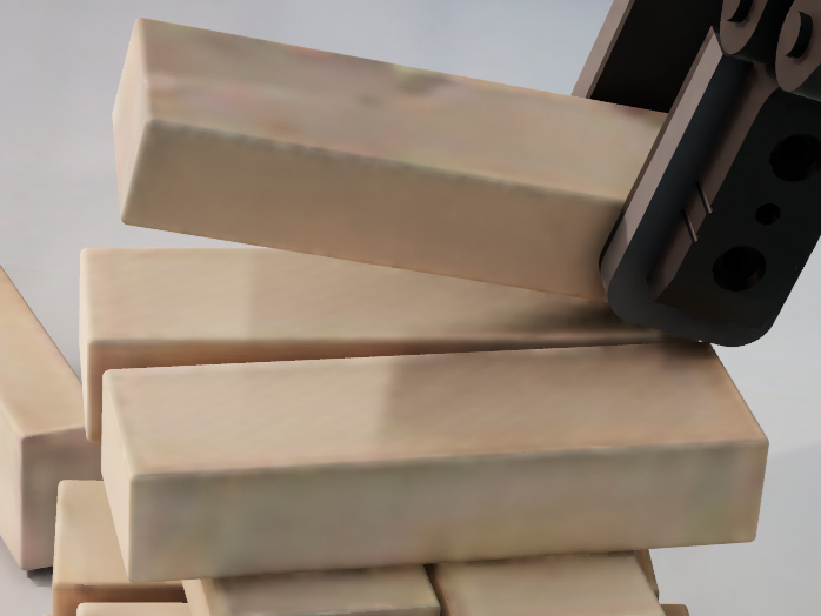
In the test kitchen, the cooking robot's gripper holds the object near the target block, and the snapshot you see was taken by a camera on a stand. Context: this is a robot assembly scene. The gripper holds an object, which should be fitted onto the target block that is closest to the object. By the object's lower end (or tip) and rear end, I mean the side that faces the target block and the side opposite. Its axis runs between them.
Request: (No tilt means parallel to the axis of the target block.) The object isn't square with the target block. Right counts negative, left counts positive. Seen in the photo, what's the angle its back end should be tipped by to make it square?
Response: 12°

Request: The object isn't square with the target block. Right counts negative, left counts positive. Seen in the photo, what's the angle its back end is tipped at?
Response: -12°

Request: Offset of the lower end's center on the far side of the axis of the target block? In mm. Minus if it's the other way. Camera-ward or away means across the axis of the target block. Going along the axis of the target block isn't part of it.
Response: 0.5

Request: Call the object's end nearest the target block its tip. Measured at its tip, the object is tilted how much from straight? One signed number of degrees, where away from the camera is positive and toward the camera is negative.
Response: +4°

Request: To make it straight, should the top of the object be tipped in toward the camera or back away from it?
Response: It should be tipped 4 degrees back away from the camera.

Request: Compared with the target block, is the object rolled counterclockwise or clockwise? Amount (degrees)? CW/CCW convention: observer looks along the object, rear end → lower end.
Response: counterclockwise, 1°

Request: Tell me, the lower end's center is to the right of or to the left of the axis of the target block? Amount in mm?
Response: right, 2.8 mm

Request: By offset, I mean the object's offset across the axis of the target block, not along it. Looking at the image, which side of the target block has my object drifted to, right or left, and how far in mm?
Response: Right, 2.8 mm

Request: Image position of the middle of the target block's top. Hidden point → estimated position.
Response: [388, 291]

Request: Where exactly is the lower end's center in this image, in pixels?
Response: [416, 220]

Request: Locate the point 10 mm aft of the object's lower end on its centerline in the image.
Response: [437, 152]

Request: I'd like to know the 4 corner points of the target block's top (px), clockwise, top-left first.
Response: [76, 243], [664, 244], [705, 339], [84, 342]

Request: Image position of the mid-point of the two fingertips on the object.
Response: [671, 201]

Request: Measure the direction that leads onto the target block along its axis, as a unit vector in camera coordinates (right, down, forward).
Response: [-0.09, 0.86, 0.51]

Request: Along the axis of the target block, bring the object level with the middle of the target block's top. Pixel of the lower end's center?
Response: [411, 290]

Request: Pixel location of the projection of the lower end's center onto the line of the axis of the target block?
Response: [393, 220]

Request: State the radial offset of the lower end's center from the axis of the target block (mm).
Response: 2.9 mm
